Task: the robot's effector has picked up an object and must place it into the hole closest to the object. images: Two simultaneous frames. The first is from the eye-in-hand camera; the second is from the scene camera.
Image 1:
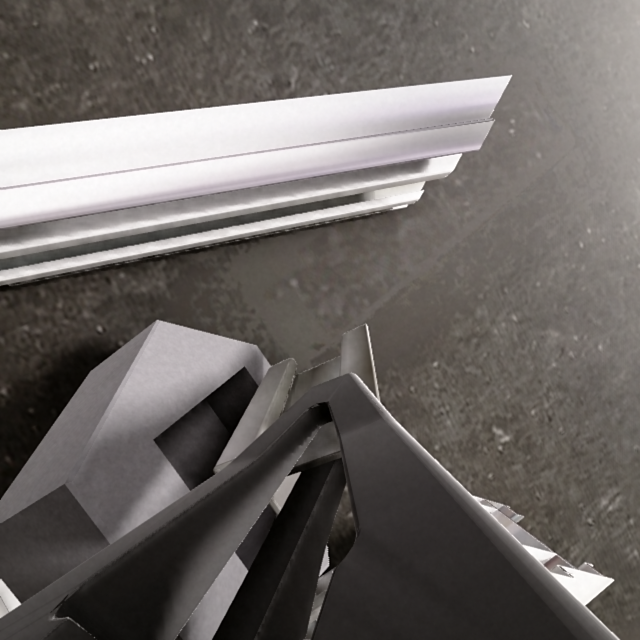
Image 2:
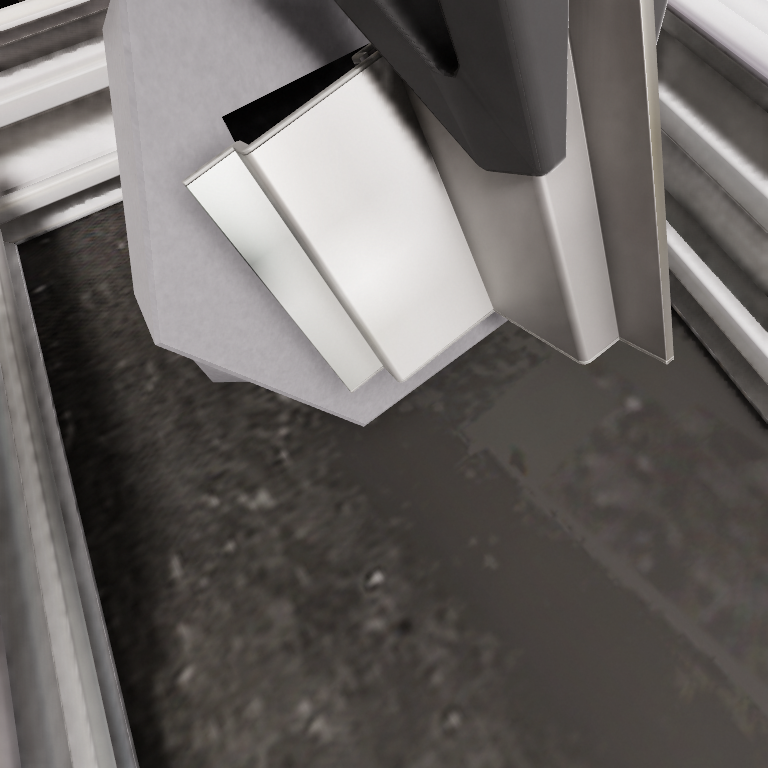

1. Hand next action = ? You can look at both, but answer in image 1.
Swing the object's back end 5 degrees up in the image and 5 degrees closer to the camera, pivoting on its leading end. Twist it 8 degrees clockwise, as seen from its back end. Move the object 8 mm up in the image and 4 mm closer to the camera. Then push it straight in.
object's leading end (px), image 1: (280, 455)
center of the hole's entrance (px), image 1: (247, 446)
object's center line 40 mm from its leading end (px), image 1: (378, 419)
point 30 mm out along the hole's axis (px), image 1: (310, 413)
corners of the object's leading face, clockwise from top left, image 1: (267, 368), (317, 448), (298, 585), (210, 469)
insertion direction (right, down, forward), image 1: [-0.81, 0.51, 0.28]
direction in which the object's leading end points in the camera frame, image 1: [-0.88, 0.42, 0.23]
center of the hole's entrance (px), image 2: (385, 205)
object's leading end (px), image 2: (373, 236)
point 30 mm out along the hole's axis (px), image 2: (472, 223)
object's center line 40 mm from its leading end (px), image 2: (488, 305)
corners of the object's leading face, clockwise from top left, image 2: (181, 181), (408, 14), (501, 272), (349, 390)
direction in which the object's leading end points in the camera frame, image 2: [-0.43, -0.49, 0.76]
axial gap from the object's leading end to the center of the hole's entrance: 9 mm
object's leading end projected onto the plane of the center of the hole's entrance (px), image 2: (353, 229)
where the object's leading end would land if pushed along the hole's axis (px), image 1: (261, 464)
